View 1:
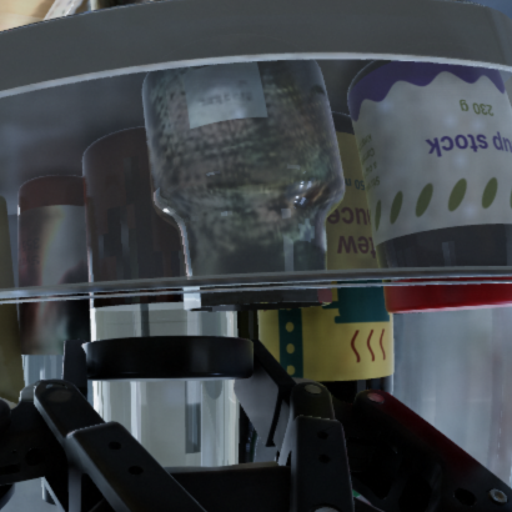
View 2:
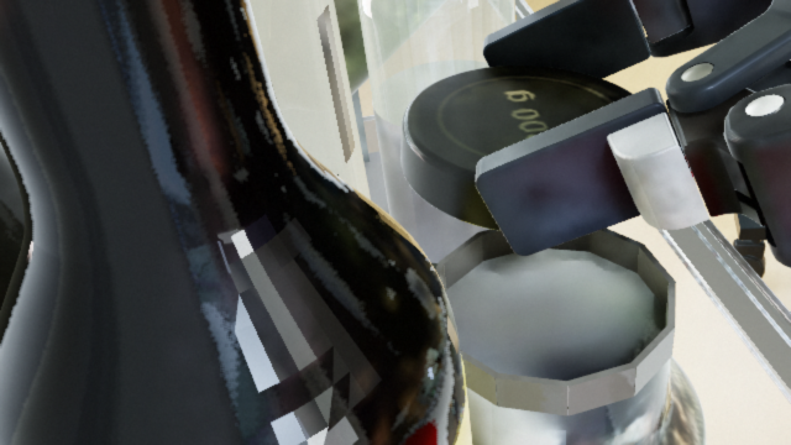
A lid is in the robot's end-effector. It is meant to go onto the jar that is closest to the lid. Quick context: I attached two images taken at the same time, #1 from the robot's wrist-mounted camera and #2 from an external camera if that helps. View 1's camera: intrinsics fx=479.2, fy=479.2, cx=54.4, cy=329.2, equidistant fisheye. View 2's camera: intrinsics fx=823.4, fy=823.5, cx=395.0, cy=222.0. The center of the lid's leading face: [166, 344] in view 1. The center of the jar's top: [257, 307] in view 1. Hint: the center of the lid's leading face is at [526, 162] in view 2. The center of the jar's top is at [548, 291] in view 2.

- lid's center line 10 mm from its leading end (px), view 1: [167, 374]
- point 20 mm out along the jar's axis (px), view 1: [259, 366]
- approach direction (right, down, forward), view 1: [-0.02, -1.00, 0.02]
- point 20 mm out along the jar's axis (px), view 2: [546, 214]
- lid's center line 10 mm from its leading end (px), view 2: [529, 124]
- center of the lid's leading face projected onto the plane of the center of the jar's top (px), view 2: [527, 203]
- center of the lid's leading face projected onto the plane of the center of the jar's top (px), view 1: [165, 310]
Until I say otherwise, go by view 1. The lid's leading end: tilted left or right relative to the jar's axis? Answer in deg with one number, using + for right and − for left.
-0.4
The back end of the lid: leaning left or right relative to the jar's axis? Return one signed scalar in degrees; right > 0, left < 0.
0.4
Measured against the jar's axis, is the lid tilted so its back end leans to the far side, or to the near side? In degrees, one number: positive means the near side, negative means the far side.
6.3
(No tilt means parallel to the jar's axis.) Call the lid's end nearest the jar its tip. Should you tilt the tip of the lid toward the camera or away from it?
toward
